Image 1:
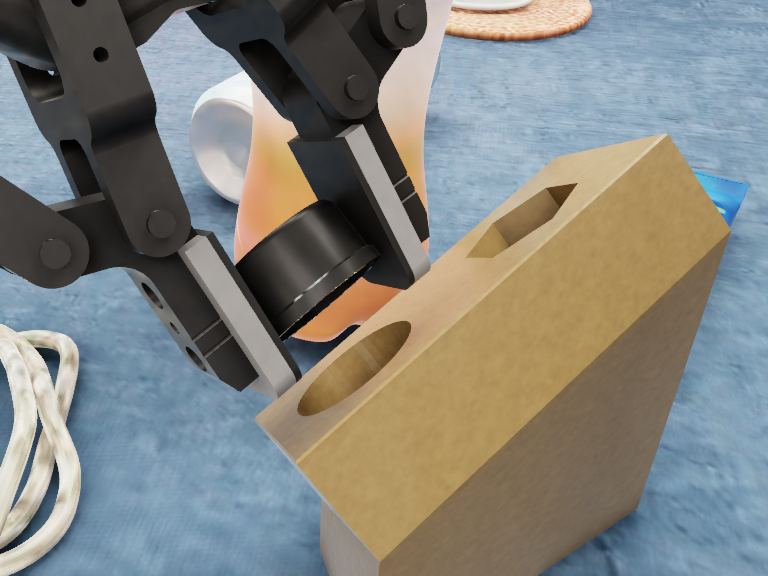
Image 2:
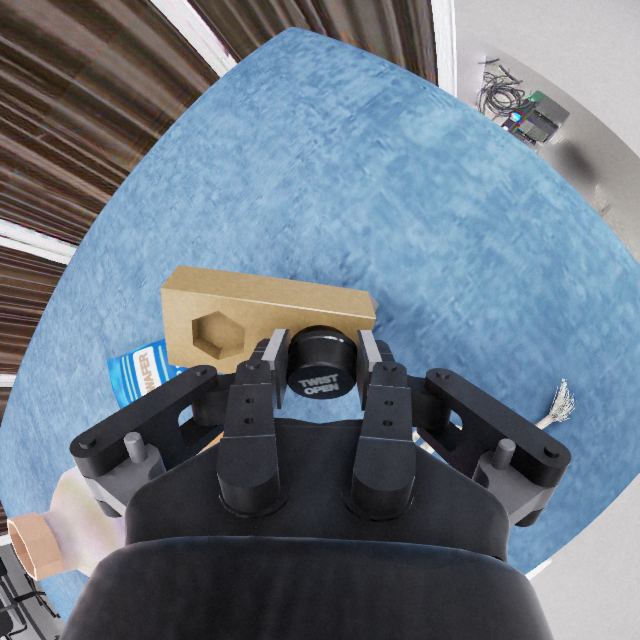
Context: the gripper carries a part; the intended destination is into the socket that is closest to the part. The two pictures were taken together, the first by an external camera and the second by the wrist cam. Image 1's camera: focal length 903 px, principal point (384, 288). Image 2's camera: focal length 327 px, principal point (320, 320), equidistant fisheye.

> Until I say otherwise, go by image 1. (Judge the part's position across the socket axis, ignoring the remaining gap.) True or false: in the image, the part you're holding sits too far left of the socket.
False
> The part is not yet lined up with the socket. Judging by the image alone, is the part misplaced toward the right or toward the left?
Toward the right
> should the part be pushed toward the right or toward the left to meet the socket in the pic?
toward the left
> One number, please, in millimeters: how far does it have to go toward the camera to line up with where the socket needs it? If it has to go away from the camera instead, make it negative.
-13 mm
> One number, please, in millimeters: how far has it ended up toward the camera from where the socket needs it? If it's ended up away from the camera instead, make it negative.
+13 mm
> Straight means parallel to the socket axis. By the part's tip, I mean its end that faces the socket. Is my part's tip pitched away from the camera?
No.
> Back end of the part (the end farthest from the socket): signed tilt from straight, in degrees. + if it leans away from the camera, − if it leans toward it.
14.7°
